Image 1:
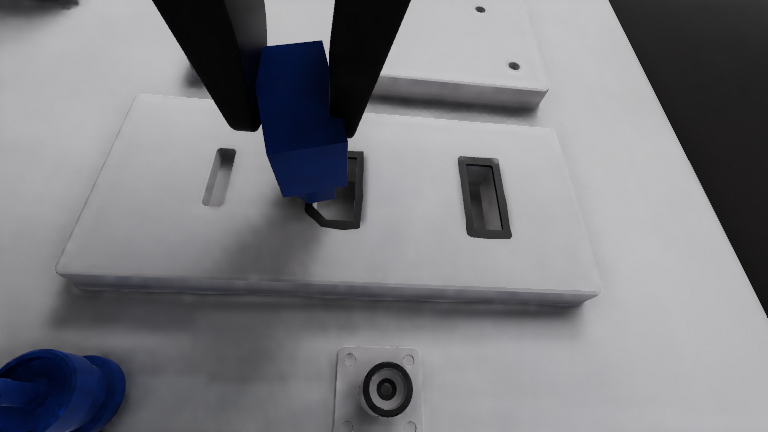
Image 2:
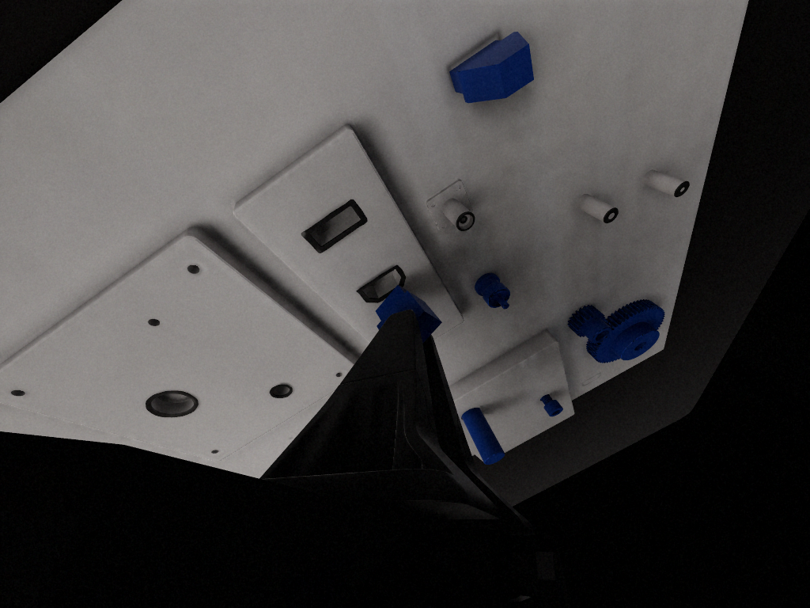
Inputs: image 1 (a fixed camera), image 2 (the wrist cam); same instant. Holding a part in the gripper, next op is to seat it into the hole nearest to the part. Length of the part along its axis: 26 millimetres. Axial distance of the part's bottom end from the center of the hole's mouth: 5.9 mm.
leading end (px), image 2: (392, 301)
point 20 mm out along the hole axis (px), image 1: (334, 129)
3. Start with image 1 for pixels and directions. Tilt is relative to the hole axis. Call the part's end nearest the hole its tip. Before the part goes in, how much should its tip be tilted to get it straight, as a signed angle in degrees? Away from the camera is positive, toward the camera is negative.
-7°
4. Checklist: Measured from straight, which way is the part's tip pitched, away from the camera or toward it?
The tip is pitched 7° away from the camera.
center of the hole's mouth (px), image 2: (383, 286)
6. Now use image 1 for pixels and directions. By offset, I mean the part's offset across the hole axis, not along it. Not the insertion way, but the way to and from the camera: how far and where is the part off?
1 mm too far from the camera
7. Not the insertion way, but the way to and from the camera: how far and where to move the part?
1 mm closer to the camera
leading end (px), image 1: (310, 169)
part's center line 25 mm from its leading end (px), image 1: (297, 96)
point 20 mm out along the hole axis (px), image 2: (395, 313)
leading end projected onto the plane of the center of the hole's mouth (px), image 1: (312, 184)
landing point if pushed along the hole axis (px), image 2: (389, 294)
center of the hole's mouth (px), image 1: (335, 186)
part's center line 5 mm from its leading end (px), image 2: (396, 307)
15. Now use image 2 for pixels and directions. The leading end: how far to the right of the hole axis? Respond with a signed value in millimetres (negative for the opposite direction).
+1
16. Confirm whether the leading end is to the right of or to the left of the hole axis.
right
